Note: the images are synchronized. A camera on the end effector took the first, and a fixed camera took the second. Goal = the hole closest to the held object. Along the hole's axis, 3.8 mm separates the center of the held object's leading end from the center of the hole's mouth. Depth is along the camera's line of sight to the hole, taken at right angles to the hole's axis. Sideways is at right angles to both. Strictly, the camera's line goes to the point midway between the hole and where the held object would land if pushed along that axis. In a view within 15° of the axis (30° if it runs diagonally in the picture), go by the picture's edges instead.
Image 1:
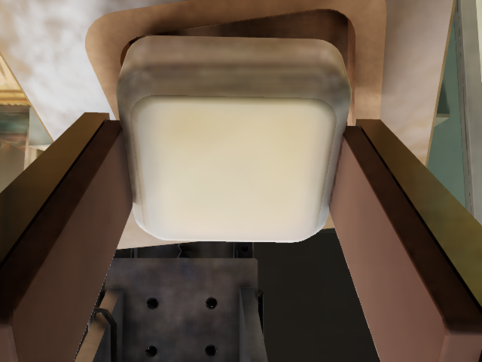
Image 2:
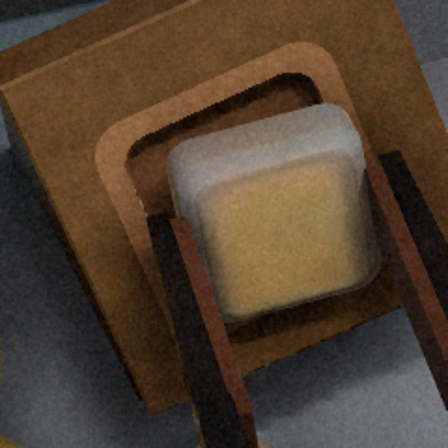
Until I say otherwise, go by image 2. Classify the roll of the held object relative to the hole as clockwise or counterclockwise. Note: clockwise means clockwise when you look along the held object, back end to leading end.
clockwise

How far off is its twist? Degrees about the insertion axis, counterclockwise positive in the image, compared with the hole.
-11

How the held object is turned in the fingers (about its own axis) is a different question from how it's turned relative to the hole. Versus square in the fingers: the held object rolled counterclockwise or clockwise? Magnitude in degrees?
0 degrees

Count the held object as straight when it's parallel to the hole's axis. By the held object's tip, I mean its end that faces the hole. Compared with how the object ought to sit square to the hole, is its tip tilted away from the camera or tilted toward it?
Toward it

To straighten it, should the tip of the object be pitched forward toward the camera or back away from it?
The tip should be pitched back away from the camera.
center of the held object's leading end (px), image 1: [232, 126]
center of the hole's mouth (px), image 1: [247, 114]
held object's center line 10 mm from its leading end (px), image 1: [232, 164]
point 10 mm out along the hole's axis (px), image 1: [248, 155]
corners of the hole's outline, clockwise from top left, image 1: [109, 38], [356, 3], [353, 172], [171, 192]
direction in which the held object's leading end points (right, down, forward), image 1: [0.00, -0.66, 0.75]
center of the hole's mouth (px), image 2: [250, 194]
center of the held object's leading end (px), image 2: [268, 200]
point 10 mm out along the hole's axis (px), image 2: [259, 213]
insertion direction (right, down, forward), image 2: [-0.08, -0.36, 0.93]
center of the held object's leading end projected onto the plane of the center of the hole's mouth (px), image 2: [264, 193]
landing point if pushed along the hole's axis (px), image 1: [232, 111]
